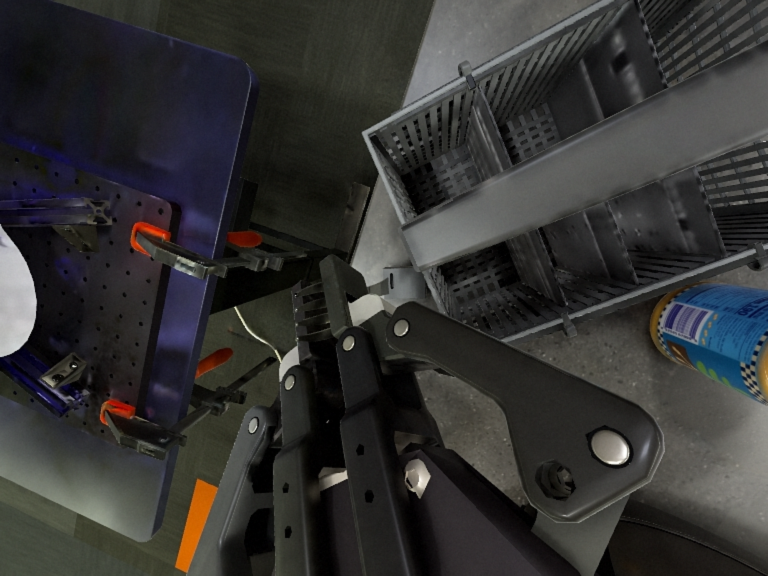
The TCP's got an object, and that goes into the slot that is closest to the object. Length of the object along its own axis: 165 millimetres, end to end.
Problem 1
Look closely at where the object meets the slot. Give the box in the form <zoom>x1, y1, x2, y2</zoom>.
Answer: <zoom>340, 240, 440, 340</zoom>
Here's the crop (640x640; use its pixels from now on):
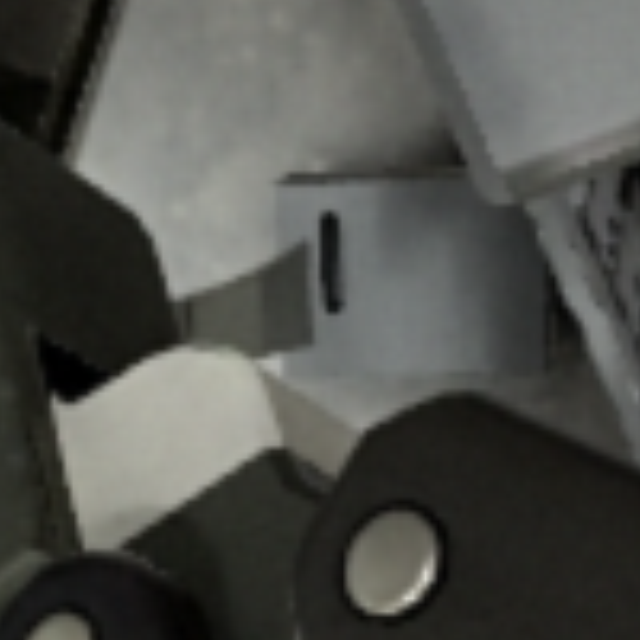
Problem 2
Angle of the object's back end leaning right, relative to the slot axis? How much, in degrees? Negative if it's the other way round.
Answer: -1
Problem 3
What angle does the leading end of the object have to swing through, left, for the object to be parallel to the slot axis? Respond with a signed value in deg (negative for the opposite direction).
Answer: 1
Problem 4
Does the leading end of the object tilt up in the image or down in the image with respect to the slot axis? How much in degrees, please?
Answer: 5° down
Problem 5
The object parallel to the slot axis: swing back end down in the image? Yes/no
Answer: yes
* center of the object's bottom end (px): (306, 294)
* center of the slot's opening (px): (330, 262)
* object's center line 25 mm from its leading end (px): (271, 304)
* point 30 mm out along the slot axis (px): (301, 291)
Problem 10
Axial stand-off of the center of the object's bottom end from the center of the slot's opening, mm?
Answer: Hard to tell from nearly end-on: probably 12 to 42 mm. A side view would settle it.
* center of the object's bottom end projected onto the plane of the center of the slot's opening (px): (333, 265)
